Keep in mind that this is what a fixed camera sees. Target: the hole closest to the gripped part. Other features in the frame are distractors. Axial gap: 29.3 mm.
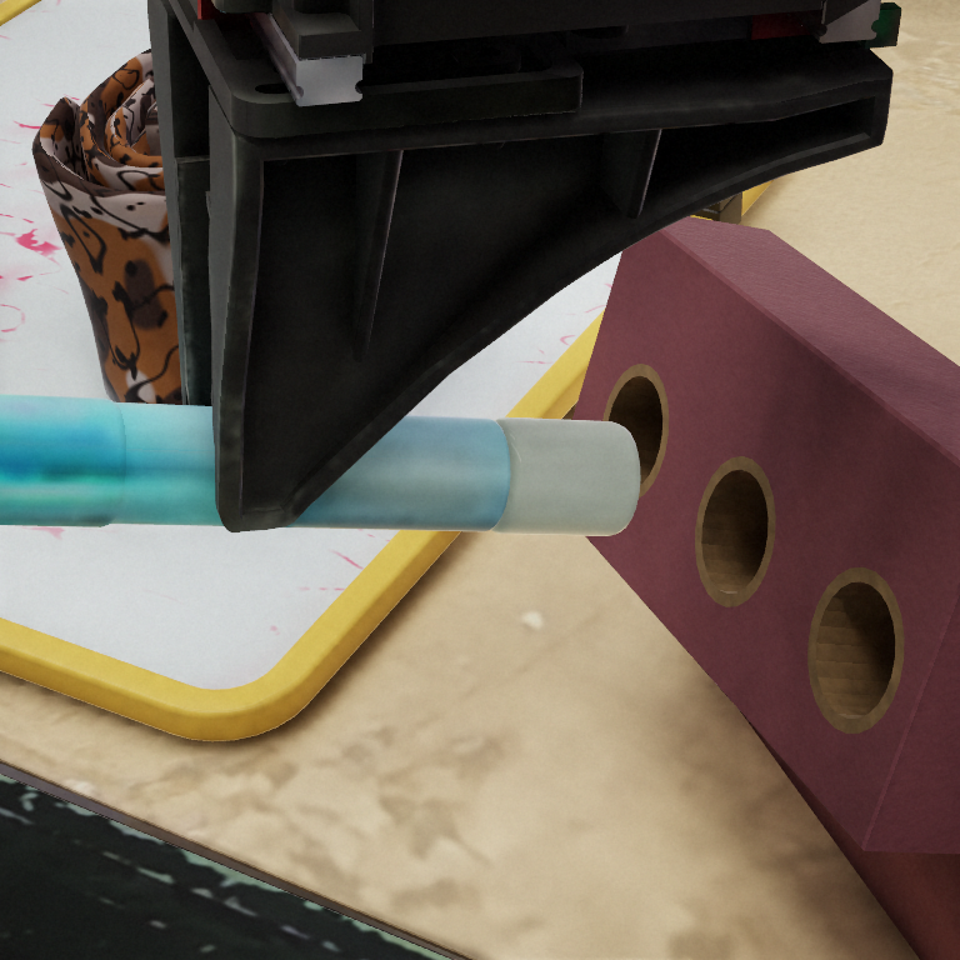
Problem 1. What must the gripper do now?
Tilt the gripped part's rear end 4 degrees toward the top of the picture and 2 degrees nearer to the camera, pivoting on its leading end. Move the gripped part 7.4 mm toward the bottom of the picture and 7.0 mm further from the camera. Then guide it straight in.
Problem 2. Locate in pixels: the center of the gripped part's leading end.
[619, 479]
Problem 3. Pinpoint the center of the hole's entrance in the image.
[734, 531]
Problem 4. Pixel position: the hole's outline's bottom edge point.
[727, 593]
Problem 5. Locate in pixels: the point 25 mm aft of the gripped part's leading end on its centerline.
[490, 475]
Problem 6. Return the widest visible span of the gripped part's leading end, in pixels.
112
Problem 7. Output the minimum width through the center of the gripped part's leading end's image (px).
49
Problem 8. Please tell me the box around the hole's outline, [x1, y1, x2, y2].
[701, 469, 768, 593]
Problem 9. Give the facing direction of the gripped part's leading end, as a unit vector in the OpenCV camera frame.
[0.92, 0.03, 0.38]
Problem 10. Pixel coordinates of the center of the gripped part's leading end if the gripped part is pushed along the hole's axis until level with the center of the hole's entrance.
[758, 494]
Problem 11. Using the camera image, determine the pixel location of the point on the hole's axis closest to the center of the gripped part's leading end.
[596, 517]
